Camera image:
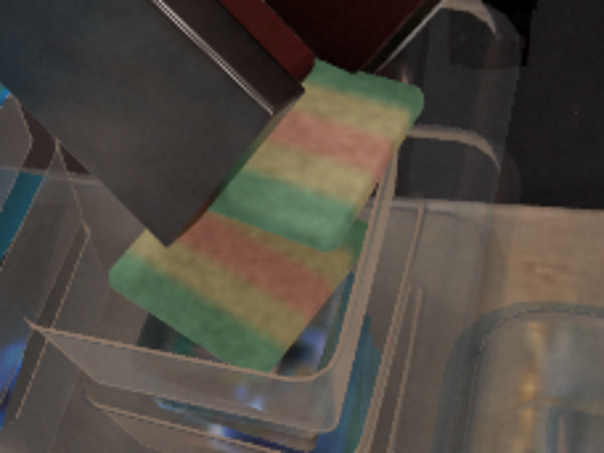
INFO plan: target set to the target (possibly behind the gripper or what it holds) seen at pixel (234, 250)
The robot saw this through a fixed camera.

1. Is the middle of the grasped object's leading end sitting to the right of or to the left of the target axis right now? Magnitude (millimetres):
Right, 6.5 mm

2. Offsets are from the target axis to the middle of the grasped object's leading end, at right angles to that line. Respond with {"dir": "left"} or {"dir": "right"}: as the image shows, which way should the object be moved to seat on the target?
{"dir": "left"}

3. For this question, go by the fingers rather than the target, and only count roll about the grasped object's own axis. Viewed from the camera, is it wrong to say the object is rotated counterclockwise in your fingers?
No

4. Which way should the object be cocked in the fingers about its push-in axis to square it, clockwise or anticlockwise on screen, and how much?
clockwise, 13°

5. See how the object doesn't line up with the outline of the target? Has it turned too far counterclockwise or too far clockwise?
counterclockwise

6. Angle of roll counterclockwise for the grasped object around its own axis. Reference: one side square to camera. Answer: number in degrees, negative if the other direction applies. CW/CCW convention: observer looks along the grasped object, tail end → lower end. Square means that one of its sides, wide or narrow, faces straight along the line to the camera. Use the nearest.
-27

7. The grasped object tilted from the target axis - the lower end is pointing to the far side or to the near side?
Near side

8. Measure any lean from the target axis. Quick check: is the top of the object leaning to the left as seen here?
No.

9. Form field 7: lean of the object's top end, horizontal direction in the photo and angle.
Right, 10°

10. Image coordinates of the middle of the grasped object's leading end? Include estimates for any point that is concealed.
(271, 144)

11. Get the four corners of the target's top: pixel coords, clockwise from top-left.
(215, 144), (376, 224), (256, 376), (100, 275)

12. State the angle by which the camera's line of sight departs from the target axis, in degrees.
34°

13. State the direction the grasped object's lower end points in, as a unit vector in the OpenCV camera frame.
[0.13, 0.68, 0.72]

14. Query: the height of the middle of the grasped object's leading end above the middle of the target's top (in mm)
16.1 mm

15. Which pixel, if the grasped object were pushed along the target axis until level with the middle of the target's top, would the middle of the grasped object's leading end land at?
(294, 237)

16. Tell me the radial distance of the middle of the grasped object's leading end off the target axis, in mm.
6.6 mm
